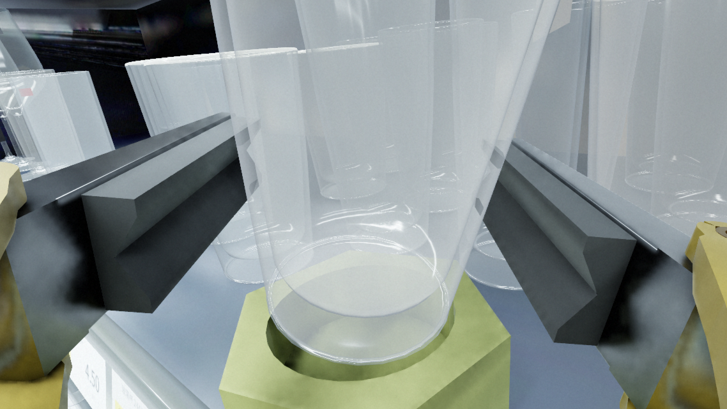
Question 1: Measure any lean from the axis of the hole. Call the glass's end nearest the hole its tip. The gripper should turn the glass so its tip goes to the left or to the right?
So the tip goes to the right.
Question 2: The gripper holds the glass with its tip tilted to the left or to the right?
The tip is tilted to the left.
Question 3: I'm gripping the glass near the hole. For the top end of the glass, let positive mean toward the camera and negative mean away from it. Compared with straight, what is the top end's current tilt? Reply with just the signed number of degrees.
12
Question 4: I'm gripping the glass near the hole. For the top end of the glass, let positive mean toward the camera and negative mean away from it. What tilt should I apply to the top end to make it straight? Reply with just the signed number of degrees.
-12
